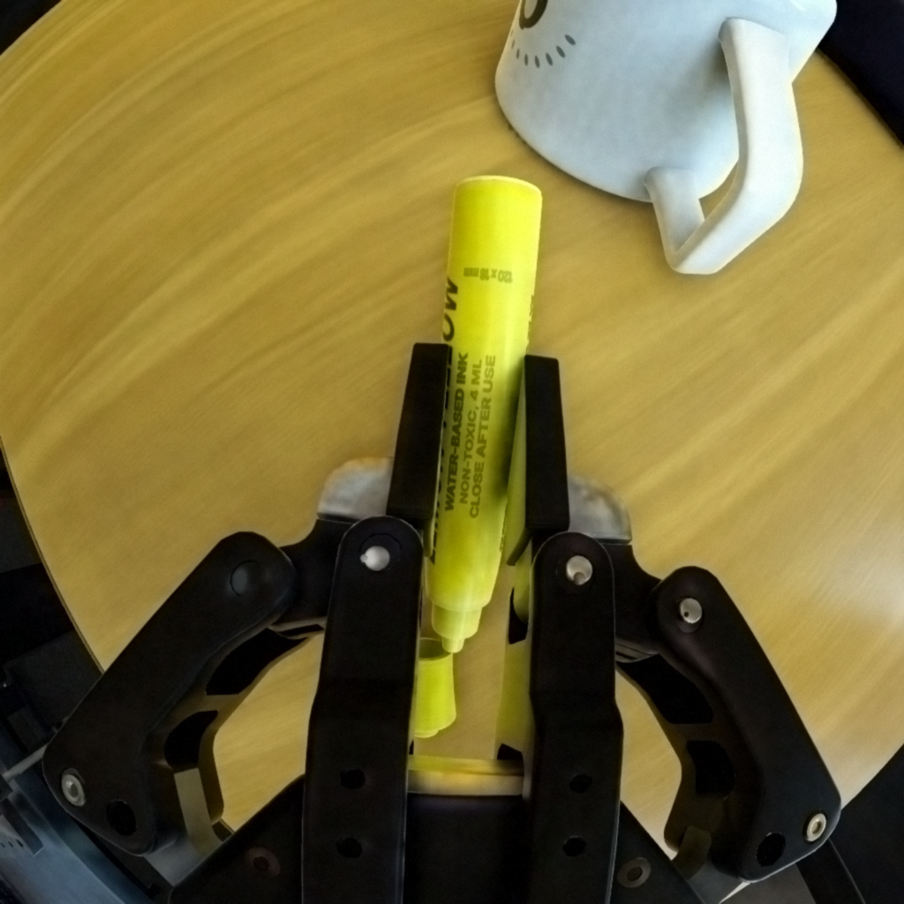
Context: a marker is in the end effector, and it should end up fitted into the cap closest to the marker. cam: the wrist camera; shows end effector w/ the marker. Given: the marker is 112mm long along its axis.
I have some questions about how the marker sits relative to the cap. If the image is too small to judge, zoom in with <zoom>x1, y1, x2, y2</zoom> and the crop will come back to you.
<zoom>350, 540, 540, 730</zoom>
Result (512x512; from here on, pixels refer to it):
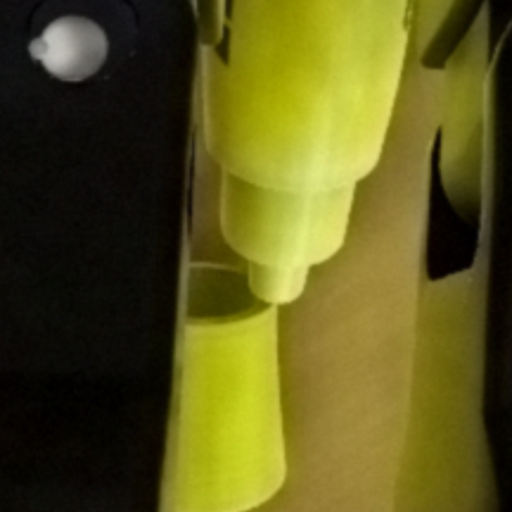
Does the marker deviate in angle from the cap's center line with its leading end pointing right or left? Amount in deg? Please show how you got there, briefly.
Leading end at (274, 302)
30 mm back along its center line: (304, 38)
If it were straight, that would be at (282, 8)
The difference has a component of 18.8 px right
At about 11.08 px/mm, that's 18.8 / 11.08 = 1.7 mm
Its back end leans asin(1.7 / 30) = 3° that way, so its leading end points left
Answer: left, 3°
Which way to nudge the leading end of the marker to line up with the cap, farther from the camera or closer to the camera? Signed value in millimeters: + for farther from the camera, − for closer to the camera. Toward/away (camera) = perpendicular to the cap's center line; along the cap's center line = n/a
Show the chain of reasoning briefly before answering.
Leading end at (274, 302), cap at (199, 291)
Gap along the axis ≈ 0.6 mm
Pushed straight in, it lands at (273, 307)
Its miss has a component of 14.0 px closer to the camera
Scale that way ≈ 4.08 px/mm
Offset = 14.0 / 4.08 = 3.4 mm
Answer: 3.4
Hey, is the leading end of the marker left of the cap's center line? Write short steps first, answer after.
Leading end at (274, 302), cap at (199, 291)
Gap along the axis ≈ 0.6 mm
Pushed straight in, it lands at (273, 307)
Its miss has a component of 75.1 px right
Scale that way ≈ 10.03 px/mm
Offset = 75.1 / 10.03 = 7.5 mm
Answer: no
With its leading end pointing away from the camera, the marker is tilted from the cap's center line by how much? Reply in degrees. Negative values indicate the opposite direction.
15
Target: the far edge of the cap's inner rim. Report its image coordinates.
(201, 267)
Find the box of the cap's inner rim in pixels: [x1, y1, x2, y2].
[136, 267, 262, 318]
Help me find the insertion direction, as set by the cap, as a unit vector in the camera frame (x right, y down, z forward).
[-0.03, 1.00, -0.01]
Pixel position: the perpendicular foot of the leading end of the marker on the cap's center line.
(199, 286)
